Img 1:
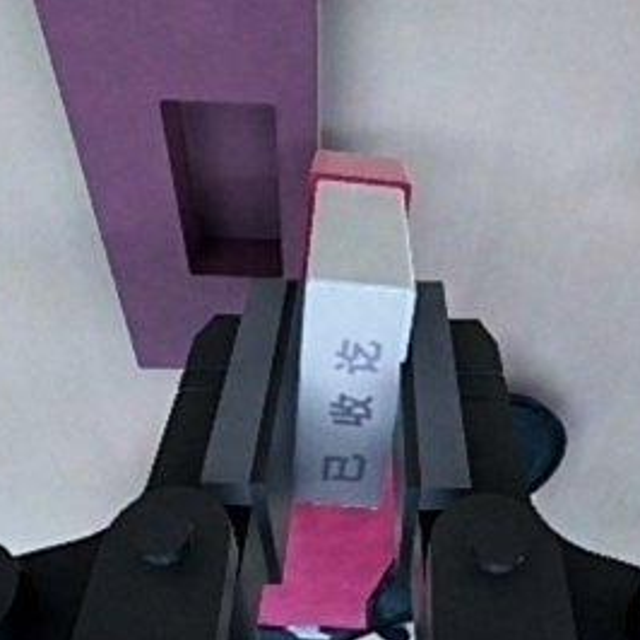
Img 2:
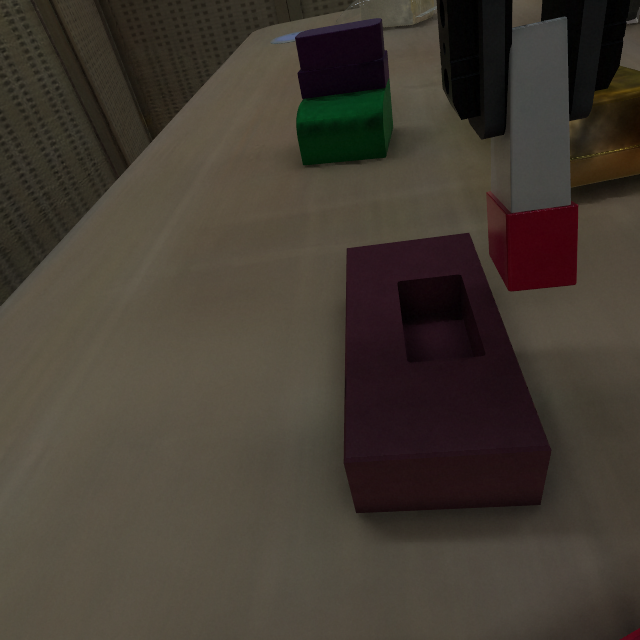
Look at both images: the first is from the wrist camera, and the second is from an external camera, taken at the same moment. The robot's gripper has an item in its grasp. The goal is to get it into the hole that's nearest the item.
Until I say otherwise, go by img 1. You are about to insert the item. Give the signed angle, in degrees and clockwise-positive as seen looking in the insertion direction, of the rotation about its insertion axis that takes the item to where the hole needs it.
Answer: -4°

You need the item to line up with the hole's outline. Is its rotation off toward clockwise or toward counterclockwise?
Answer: It's off toward clockwise.

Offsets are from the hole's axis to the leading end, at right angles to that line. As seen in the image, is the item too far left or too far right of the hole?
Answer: Too far right

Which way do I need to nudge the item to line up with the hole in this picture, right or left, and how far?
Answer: Left, 28 mm

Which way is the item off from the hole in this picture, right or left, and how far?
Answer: Right, 28 mm

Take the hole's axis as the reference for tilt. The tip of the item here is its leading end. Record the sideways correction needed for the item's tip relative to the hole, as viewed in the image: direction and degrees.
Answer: Left, 3°

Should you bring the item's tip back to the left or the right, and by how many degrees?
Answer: The left, 3°

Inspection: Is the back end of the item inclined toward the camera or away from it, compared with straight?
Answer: The back end is inclined 16° toward the camera.

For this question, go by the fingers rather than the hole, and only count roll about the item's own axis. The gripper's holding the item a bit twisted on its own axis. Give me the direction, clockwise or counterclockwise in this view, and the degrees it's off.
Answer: Clockwise, 6°

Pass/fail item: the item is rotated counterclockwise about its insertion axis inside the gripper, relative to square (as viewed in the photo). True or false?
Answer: False
